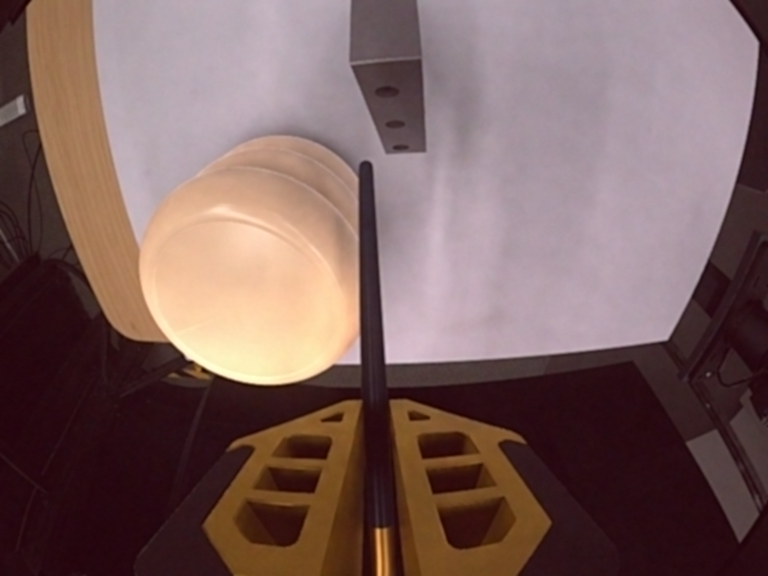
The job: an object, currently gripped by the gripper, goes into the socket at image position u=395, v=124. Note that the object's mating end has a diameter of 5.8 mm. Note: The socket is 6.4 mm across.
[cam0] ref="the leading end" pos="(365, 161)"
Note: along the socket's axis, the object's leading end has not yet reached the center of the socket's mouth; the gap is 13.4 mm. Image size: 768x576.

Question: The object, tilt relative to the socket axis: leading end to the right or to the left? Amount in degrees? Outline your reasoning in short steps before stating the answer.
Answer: Leading end at (365, 161)
50 mm back along its center line: (371, 330)
If it were straight, that would be at (369, 328)
The difference has a component of 3.7 px to the right
At about 3.53 px/mm, that's 3.7 / 3.53 = 1.0 mm
Its tail end leans asin(1.0 / 50) = 1° that way, so its leading end points to the left
=> left, 1°

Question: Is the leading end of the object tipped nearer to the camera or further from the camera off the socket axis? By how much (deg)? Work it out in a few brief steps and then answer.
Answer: Leading end at (365, 161)
50 mm back along its center line: (371, 330)
If it were straight, that would be at (369, 328)
The difference has a component of 4.1 px nearer to the camera
At about 0.57 px/mm, that's 4.1 / 0.57 = 7.2 mm
Its tail end leans asin(7.2 / 50) = 8° that way, so its leading end points further from the camera
=> further, 8°

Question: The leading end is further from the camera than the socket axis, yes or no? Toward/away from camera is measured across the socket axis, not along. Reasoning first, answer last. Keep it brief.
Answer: Leading end at (365, 161), socket at (395, 124)
Gap along the axis ≈ 13.4 mm
Pushed straight in, it lands at (365, 121)
Its miss has a component of 3.6 px nearer to the camera
Scale that way ≈ 1.3 px/mm
Offset = 3.6 / 1.3 = 2.8 mm
=> no
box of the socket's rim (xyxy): [385, 120, 405, 128]
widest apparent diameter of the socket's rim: 20 px
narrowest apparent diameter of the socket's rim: 8 px
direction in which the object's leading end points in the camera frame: [-0.04, -0.99, 0.11]
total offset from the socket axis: 9.7 mm
